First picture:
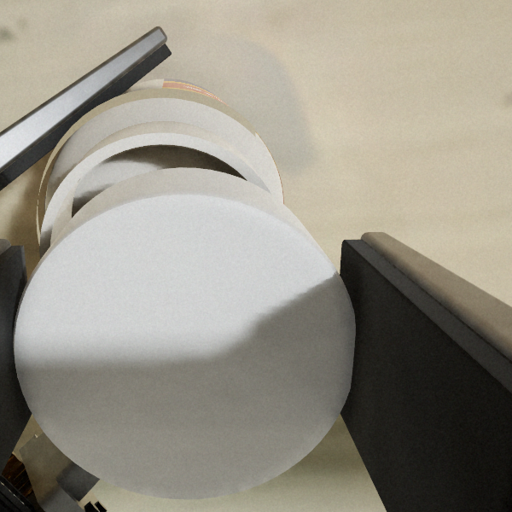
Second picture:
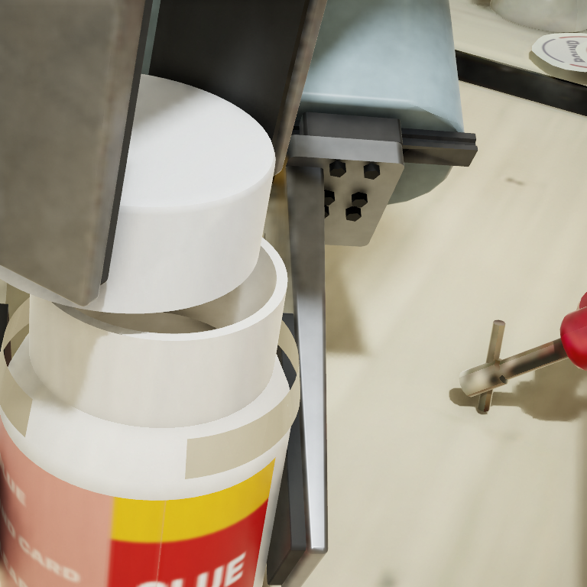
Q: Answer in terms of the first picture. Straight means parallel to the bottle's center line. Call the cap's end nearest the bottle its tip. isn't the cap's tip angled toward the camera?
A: no
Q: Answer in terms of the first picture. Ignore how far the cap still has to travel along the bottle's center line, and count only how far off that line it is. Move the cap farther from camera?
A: No
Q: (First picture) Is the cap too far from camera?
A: Yes
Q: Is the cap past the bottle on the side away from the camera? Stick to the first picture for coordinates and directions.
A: Yes
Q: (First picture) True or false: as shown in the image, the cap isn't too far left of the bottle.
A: True
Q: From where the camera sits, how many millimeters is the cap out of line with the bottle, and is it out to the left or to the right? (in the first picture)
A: 4.0 mm, to the right
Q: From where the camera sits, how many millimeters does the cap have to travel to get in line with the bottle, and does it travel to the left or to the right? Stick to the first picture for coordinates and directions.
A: 4.0 mm, to the left
